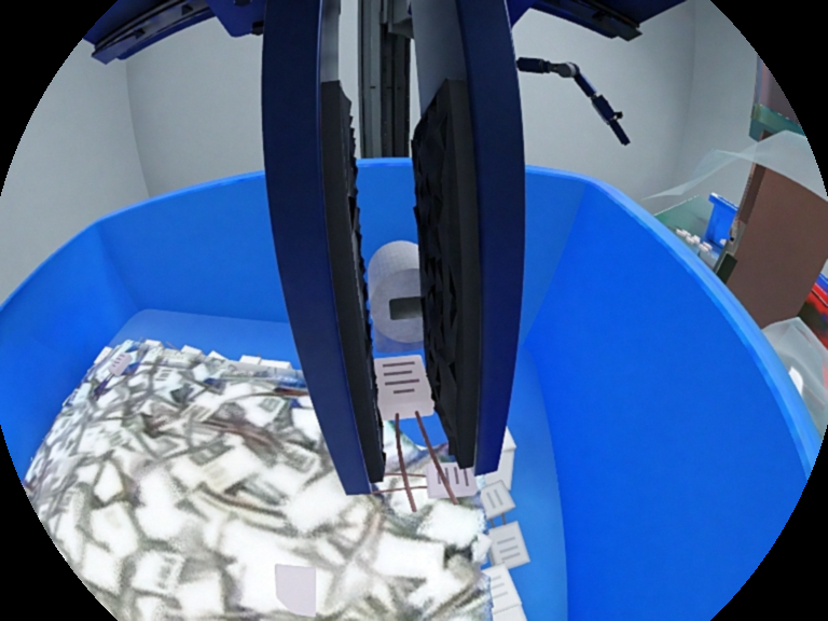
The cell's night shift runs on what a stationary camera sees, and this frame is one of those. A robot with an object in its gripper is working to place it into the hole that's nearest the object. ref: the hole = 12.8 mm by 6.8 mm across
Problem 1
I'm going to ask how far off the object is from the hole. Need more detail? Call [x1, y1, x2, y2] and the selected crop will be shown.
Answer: [260, 220, 530, 490]
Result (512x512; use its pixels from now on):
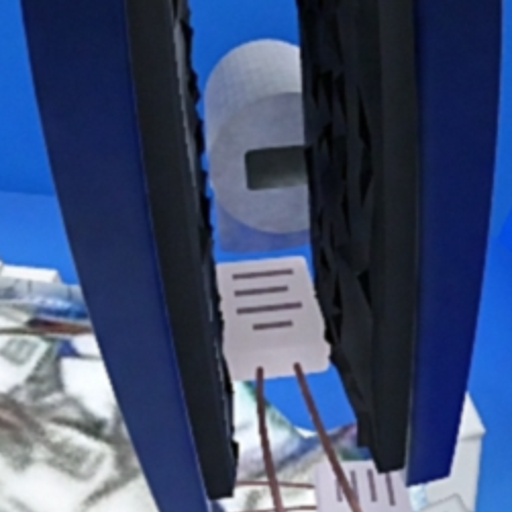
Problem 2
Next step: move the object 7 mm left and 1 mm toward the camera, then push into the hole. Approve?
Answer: Not yet. That move goes the wrong way. Move the object 7 mm right and 1 mm toward the camera. Then guide it straight in.
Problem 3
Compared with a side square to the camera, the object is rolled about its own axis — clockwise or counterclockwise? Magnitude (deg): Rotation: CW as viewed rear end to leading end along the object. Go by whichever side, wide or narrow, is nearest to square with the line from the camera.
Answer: Clockwise, 6 degrees
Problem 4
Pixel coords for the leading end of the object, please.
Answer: (260, 272)
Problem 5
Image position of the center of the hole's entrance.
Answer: (288, 166)
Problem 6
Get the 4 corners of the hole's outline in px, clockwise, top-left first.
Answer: (243, 150), (330, 142), (330, 182), (246, 191)
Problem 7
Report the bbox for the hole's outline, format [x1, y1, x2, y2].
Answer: [243, 142, 330, 191]
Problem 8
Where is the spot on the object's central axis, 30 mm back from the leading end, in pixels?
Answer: (306, 502)
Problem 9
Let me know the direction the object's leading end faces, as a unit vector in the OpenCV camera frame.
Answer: [-0.16, -0.48, 0.86]
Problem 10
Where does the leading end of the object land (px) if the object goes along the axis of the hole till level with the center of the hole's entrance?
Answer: (244, 185)
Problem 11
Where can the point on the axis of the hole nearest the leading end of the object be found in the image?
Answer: (316, 249)
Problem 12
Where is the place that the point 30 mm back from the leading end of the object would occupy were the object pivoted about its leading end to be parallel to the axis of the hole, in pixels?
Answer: (305, 499)
